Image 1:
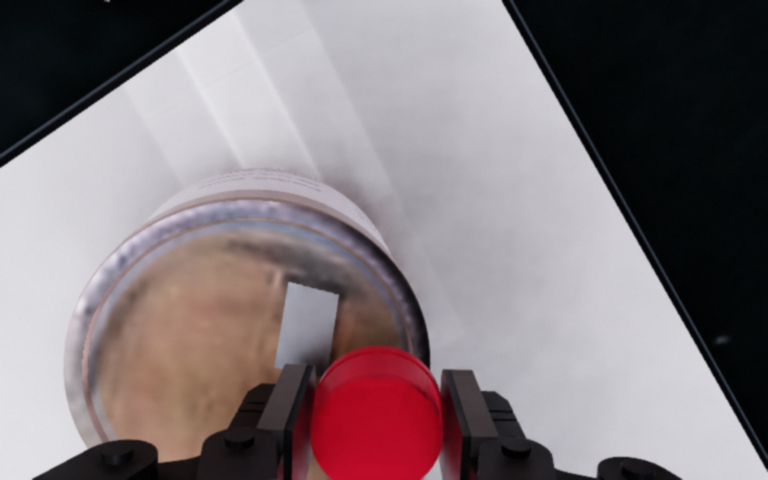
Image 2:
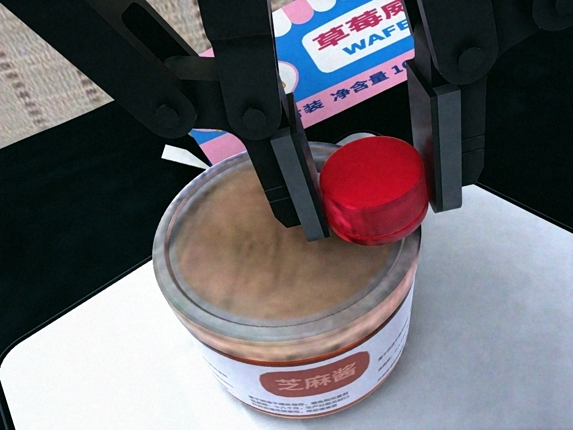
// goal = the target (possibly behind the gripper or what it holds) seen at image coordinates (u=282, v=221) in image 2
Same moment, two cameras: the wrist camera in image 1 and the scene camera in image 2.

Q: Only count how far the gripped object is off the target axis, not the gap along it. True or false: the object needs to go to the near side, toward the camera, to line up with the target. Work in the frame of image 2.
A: False
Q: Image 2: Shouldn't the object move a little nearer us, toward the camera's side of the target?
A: No
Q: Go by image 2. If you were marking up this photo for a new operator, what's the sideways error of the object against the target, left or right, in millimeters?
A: Right, 29.2 mm
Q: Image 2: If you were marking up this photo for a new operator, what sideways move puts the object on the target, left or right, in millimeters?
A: Left, 29.2 mm
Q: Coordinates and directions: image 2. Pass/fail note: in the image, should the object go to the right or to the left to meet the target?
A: To the left
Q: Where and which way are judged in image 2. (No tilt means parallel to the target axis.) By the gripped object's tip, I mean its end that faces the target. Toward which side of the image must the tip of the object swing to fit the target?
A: Left
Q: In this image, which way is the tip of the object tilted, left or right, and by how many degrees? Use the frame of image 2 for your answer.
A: Right, 8 degrees
